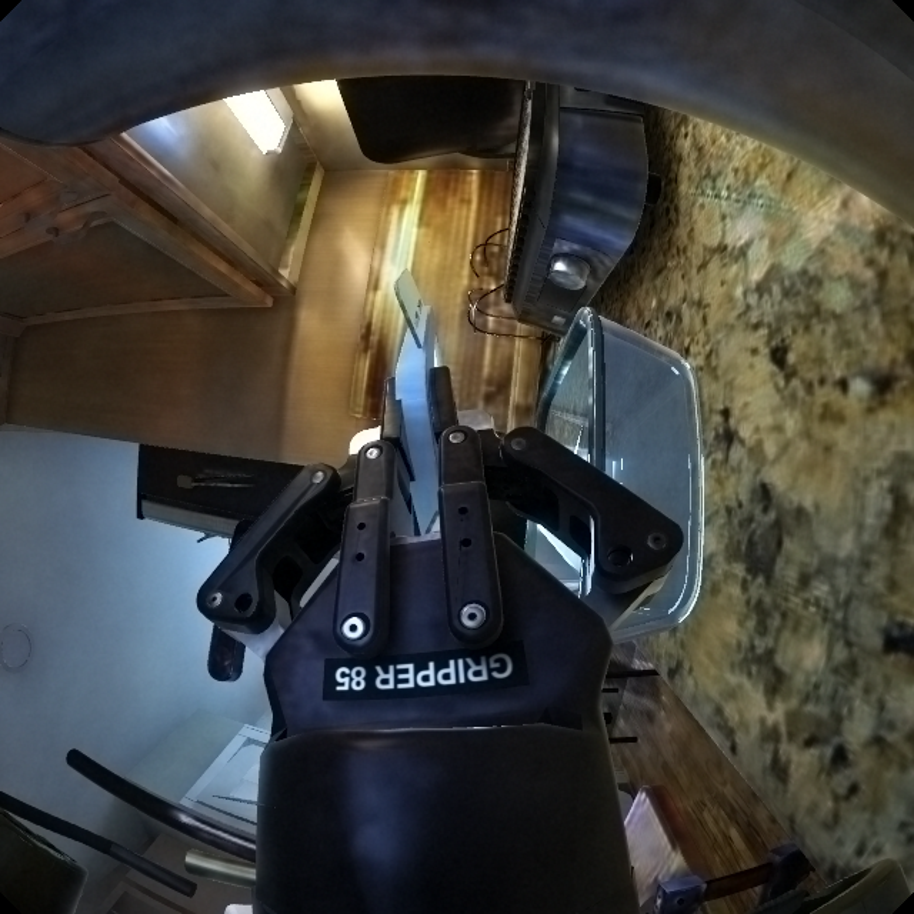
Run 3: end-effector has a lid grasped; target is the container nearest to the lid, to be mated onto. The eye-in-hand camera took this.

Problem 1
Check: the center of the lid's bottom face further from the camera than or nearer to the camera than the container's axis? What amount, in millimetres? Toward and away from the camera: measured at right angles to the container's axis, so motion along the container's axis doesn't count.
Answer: Hard to tell from this view: somewhere between 5.0 mm further and 24.0 mm further. A closer look or another angle would help.
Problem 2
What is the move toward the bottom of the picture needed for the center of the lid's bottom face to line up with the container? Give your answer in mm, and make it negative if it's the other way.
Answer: 7.7
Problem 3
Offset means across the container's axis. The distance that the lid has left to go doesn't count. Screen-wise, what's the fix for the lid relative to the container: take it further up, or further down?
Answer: Take it further down on the screen.
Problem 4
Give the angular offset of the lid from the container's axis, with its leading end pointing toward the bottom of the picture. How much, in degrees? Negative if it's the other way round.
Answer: -14
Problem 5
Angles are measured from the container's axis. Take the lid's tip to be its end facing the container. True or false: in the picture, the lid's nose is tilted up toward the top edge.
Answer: True
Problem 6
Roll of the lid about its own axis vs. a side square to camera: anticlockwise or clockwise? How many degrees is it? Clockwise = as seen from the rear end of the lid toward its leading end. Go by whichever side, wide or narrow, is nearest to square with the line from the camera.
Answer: 32° clockwise
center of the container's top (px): [548, 491]
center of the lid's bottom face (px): [452, 467]
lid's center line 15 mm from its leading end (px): [427, 471]
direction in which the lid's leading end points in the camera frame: [0.99, -0.14, -0.04]
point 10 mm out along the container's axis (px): [531, 489]
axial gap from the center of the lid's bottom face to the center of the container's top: 55.0 mm
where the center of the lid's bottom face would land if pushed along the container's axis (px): [546, 477]
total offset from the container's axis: 14.1 mm
